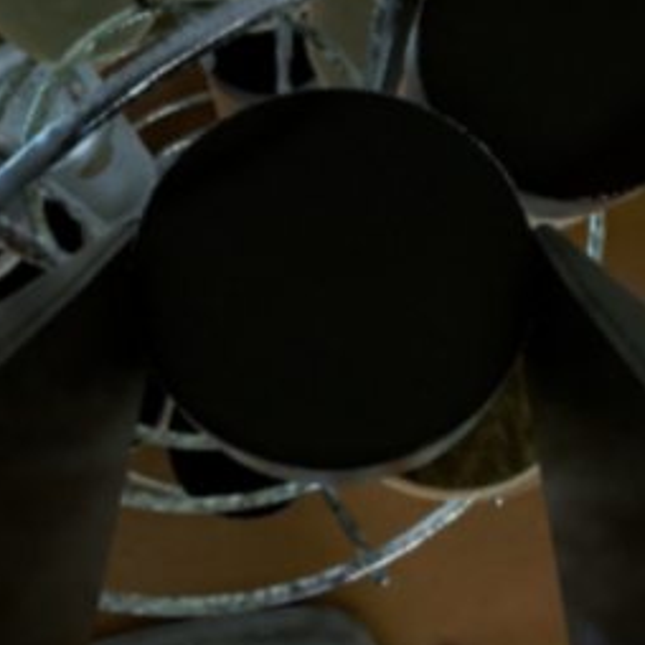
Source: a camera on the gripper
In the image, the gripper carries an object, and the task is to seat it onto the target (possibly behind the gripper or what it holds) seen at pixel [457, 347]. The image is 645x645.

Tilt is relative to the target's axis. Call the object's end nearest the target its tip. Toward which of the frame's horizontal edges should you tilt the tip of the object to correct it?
Toward the top edge
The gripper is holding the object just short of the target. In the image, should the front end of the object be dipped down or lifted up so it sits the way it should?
up
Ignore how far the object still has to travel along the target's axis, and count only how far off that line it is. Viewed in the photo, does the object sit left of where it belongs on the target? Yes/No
Yes
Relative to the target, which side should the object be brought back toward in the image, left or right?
Right
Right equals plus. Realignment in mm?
18 mm
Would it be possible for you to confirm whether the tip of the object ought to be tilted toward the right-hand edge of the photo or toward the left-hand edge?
It ought to be tilted toward the left-hand edge.
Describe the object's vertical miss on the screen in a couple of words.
Too far up
